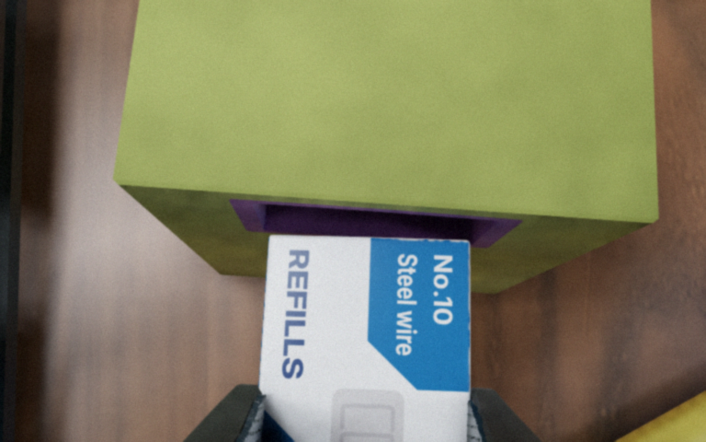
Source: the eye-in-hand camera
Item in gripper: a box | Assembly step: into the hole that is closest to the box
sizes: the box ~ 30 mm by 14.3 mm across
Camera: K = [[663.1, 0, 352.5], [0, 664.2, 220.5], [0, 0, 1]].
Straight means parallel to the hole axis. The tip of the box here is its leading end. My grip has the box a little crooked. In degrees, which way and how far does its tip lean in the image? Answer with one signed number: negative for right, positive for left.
2°

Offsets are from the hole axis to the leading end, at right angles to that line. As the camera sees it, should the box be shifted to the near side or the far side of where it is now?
the near side

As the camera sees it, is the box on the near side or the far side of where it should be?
the far side
